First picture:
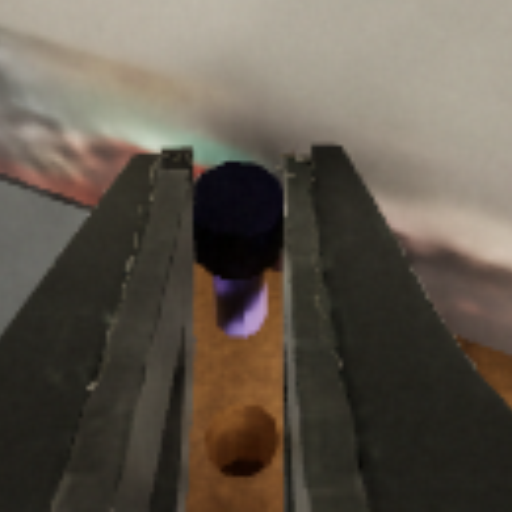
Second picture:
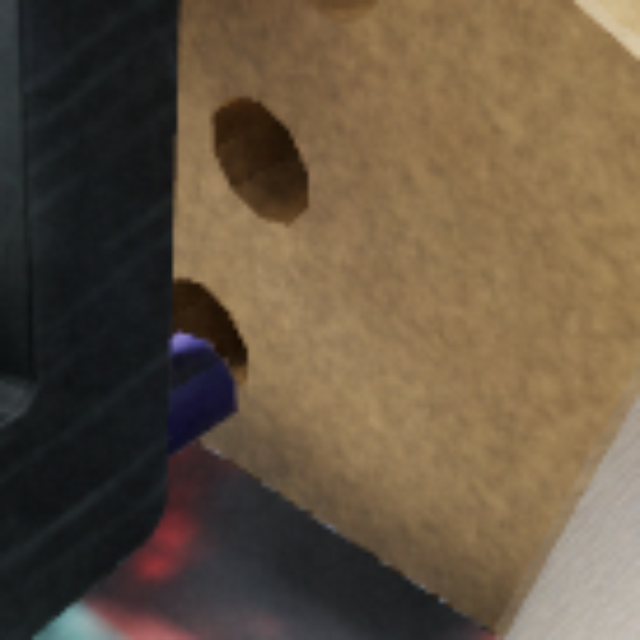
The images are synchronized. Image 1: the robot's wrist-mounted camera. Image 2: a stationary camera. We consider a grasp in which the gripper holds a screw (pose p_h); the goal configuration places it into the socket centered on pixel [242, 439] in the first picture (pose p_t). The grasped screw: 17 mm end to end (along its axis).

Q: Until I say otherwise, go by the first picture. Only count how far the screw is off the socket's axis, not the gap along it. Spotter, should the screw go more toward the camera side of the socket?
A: Yes
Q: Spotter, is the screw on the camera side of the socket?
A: No
